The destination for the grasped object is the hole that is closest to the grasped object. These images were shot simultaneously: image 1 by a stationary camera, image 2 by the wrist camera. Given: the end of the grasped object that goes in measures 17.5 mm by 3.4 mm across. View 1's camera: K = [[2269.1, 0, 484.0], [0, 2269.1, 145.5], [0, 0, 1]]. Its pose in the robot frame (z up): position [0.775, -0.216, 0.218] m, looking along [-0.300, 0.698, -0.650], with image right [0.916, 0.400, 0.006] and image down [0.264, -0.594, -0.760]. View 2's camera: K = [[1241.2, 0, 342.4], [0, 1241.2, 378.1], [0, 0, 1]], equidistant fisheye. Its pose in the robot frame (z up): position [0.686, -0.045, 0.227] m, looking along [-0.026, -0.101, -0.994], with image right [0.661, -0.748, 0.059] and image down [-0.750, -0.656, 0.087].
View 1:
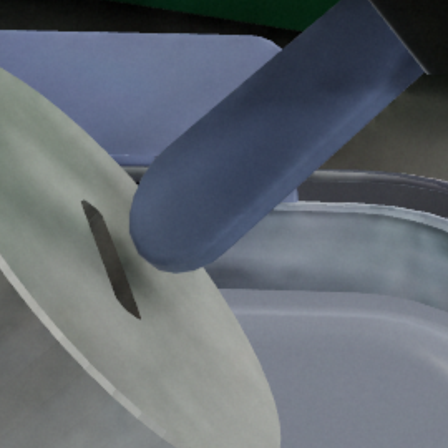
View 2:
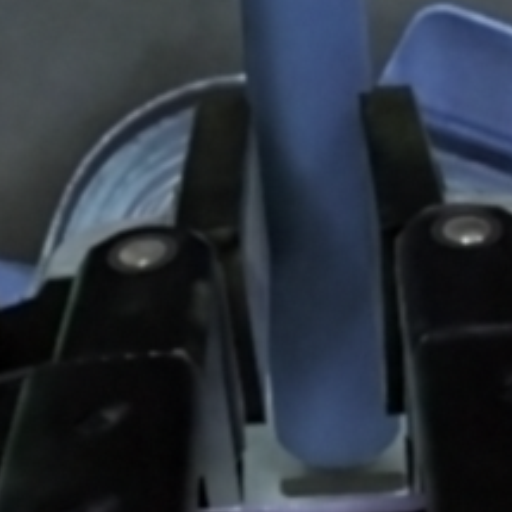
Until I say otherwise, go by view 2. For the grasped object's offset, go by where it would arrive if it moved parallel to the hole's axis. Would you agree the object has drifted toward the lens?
No

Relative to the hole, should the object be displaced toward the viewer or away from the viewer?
Toward the viewer
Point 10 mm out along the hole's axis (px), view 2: (342, 431)
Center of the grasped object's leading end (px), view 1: (138, 248)
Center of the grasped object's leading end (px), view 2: (341, 463)
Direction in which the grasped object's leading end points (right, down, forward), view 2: [0.07, 0.78, 0.62]
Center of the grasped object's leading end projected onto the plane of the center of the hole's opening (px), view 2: (341, 476)
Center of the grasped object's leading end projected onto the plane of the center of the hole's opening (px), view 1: (119, 264)
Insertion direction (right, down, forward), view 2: [0.02, 0.78, 0.63]
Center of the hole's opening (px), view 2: (343, 484)
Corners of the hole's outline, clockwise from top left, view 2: (278, 478), (405, 470), (408, 490), (279, 498)

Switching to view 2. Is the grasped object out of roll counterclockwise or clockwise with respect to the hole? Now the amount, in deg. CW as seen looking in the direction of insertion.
1.3° clockwise
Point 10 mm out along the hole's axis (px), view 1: (182, 199)
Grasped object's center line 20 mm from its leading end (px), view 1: (282, 127)

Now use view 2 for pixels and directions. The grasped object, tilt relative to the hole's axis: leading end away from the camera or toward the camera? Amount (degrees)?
0.9° toward

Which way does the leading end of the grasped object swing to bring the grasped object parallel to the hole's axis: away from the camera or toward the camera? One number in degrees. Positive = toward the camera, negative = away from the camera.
-0.9
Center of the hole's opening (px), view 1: (110, 257)

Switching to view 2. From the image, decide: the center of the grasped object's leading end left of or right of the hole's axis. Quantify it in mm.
0.1 mm left

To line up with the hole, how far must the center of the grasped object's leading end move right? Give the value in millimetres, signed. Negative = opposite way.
+0.1

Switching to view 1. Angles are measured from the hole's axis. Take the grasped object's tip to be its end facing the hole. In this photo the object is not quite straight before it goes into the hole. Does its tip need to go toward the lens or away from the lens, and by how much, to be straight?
Away from the lens, 3.1°

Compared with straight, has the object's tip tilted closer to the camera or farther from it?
Closer to the camera.
